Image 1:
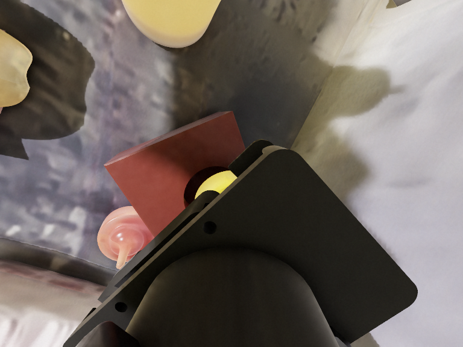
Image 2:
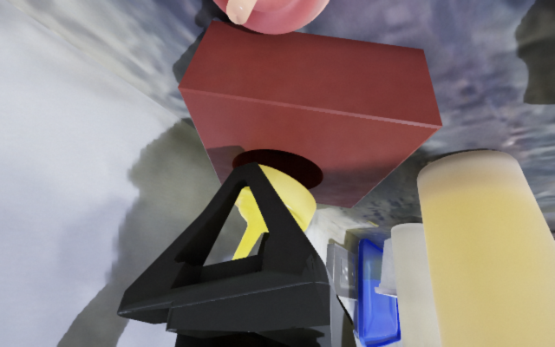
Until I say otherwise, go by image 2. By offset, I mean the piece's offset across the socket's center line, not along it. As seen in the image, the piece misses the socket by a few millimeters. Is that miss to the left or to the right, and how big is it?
To the right, 1.2 mm
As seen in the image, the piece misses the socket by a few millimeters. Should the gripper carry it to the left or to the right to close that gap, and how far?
To the left, 1.2 mm
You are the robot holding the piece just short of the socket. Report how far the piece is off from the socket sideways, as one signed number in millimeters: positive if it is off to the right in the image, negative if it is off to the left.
+1.2 mm
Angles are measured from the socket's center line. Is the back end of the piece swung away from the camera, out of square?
No
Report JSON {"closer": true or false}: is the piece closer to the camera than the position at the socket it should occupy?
{"closer": false}
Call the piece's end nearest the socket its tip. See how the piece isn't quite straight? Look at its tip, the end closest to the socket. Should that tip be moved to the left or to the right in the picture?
Left
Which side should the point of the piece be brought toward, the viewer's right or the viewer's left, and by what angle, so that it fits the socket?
The viewer's left, 17.9°
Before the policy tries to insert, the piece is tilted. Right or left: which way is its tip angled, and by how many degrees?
Right, 17.9 degrees
